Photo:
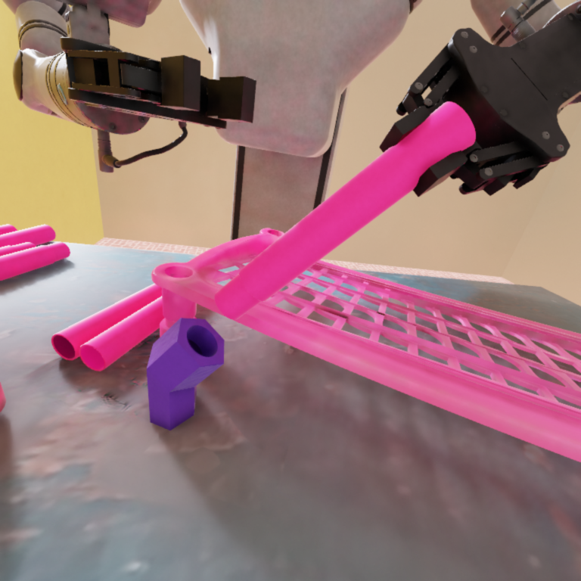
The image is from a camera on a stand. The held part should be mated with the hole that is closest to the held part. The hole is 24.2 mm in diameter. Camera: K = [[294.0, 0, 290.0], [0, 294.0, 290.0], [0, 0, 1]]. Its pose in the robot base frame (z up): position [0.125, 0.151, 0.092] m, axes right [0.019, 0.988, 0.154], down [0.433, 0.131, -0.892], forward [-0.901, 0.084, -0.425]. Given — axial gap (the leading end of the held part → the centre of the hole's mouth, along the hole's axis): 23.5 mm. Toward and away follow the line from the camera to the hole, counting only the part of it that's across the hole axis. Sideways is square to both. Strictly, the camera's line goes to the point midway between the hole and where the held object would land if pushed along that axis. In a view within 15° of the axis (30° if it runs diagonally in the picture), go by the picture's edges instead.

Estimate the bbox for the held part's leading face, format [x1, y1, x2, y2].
[213, 292, 238, 320]
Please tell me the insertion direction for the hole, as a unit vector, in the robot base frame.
[-0.07, -0.61, -0.79]
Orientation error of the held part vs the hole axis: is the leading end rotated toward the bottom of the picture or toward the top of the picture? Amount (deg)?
up, 3.2°
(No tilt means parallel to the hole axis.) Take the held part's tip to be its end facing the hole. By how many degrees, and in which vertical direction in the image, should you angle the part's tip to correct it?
3.2° down
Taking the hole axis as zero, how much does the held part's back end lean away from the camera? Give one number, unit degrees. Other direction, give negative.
3.8
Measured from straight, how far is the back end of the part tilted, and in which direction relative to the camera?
3.8°, away from the camera
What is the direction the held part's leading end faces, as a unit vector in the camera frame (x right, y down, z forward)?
[-0.77, 0.57, 0.28]
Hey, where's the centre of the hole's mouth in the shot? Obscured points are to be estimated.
(202, 340)
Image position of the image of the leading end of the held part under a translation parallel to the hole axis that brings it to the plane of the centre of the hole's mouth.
(204, 325)
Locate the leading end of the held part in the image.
(226, 306)
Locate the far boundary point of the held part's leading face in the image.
(232, 301)
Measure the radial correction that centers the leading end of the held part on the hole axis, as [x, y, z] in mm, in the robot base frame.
[13.5, 2.1, -2.7]
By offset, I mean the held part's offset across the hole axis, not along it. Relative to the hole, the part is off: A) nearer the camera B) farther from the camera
B
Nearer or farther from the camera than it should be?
farther
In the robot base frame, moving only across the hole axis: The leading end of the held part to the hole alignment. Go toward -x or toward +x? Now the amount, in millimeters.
+x, 13.5 mm
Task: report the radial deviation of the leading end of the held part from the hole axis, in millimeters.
14.0 mm
